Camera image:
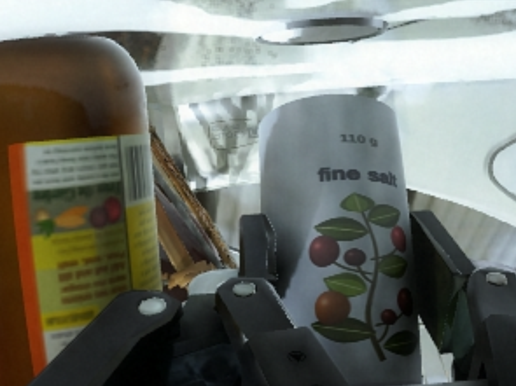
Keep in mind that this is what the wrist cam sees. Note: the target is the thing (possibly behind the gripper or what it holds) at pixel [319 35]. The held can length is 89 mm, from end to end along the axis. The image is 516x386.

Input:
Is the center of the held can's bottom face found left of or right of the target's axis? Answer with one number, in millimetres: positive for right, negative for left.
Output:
0.4
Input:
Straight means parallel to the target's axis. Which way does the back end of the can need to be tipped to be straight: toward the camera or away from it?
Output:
The back end needs to be tipped away from the camera.
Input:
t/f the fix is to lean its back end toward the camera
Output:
false
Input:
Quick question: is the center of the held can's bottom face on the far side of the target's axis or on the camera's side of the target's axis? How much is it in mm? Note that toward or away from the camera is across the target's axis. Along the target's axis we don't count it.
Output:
Hard to tell from this view: somewhere between 12.0 mm to the camera's side and 4.0 mm to the far side. I'd look again from closer, or from another side.
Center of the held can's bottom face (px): (328, 128)
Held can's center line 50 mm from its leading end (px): (339, 300)
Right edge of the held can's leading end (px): (397, 122)
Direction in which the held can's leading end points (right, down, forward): [0.00, -0.92, 0.40]
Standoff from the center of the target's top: 27.1 mm
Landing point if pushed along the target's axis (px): (321, 34)
